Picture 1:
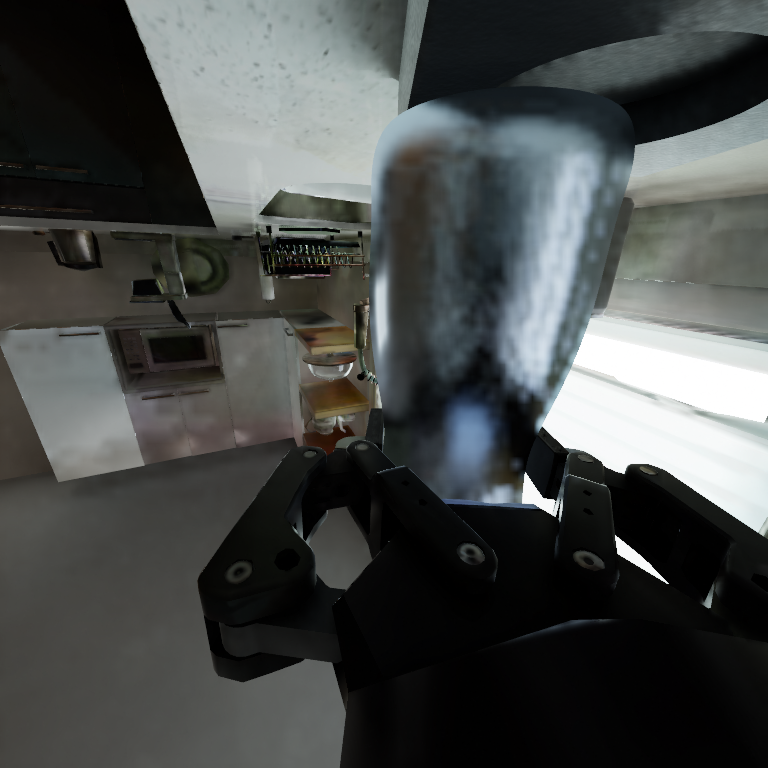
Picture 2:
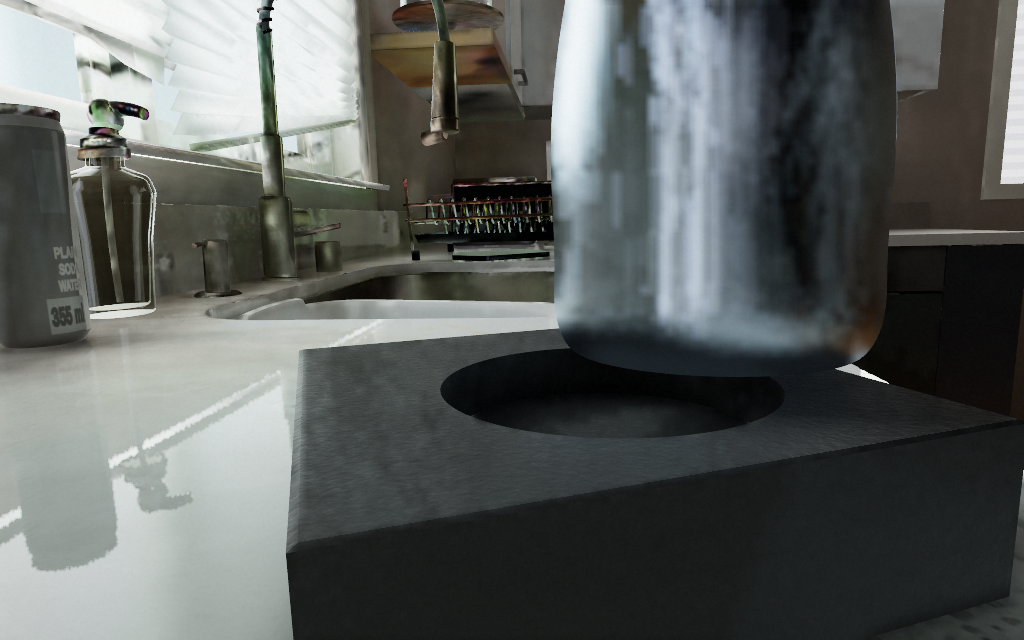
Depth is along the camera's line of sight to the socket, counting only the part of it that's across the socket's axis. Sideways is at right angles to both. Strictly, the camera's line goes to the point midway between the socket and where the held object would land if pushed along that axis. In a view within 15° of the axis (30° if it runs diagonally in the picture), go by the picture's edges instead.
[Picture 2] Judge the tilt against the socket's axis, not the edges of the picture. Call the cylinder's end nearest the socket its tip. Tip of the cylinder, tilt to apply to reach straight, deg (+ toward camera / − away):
-1.5°

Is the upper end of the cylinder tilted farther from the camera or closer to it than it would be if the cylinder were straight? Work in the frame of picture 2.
farther

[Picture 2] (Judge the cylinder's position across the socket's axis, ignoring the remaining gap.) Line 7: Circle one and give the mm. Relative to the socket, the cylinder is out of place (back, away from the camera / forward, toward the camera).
Back, away from the camera, 19 mm

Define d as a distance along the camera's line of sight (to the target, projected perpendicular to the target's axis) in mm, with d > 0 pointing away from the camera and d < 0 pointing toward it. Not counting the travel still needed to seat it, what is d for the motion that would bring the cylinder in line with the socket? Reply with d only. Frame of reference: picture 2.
-19

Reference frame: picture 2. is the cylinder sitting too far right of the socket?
yes

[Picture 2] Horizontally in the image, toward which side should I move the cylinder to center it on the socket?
The left.

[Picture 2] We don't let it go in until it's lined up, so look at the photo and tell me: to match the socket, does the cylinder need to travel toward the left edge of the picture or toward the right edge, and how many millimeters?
Toward the left edge, 26 mm
